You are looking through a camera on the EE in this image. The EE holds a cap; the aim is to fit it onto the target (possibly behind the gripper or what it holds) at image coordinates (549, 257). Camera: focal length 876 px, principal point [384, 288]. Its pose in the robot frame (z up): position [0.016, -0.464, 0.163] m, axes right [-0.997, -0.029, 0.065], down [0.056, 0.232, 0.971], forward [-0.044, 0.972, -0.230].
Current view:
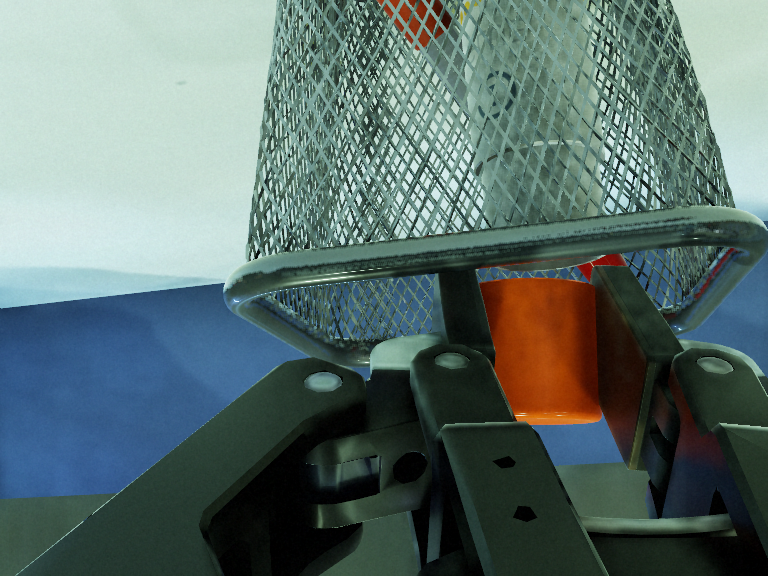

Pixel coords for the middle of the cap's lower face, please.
[527, 291]
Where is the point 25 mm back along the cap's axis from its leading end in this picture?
[530, 420]
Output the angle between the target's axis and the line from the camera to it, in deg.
76°
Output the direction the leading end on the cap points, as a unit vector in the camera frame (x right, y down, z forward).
[0.01, -0.98, 0.20]
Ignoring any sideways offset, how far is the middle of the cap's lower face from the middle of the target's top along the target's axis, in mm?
7 mm
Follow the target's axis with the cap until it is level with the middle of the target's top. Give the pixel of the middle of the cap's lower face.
[523, 257]
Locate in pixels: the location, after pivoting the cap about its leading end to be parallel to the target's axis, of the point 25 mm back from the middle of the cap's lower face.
[540, 420]
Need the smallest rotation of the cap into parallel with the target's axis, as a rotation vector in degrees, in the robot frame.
[2, -4, 0]
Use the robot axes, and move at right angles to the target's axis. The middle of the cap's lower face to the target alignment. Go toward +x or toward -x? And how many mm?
-x, 5 mm
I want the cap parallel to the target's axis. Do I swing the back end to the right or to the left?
Right
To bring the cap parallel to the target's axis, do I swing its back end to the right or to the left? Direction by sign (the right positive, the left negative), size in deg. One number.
5
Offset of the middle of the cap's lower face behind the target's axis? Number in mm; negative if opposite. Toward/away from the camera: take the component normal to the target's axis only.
-2
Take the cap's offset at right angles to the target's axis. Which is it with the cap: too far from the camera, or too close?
Too close to the camera, 2 mm.
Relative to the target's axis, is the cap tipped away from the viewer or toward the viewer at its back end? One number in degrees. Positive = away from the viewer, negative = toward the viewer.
1
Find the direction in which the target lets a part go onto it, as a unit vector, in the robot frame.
[0.00, 0.00, -1.00]
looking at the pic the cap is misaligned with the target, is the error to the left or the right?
to the left
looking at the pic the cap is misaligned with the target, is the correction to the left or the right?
to the right
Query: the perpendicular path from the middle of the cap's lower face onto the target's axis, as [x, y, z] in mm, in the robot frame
[-5.3, 1.1, 0.0]
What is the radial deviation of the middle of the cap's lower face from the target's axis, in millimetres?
5 mm
